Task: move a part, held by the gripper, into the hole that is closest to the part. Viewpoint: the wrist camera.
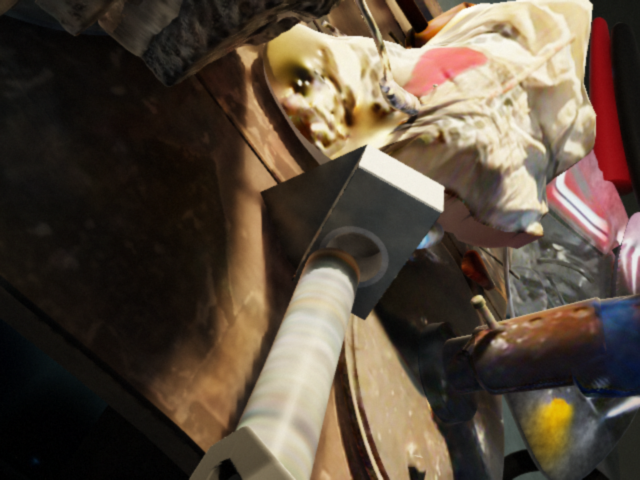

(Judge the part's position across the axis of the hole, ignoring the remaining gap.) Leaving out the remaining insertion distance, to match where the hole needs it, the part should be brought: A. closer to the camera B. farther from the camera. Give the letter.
A

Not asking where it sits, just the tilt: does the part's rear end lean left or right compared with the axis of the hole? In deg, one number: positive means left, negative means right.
-1
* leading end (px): (332, 270)
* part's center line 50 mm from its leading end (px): (312, 332)
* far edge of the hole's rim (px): (344, 280)
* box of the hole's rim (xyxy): [324, 232, 381, 282]
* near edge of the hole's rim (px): (361, 234)
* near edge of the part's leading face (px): (340, 248)
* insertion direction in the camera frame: [0.21, -0.47, 0.85]
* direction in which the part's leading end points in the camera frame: [0.20, -0.48, 0.86]
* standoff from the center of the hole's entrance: 1.3 mm
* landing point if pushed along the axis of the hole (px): (333, 269)
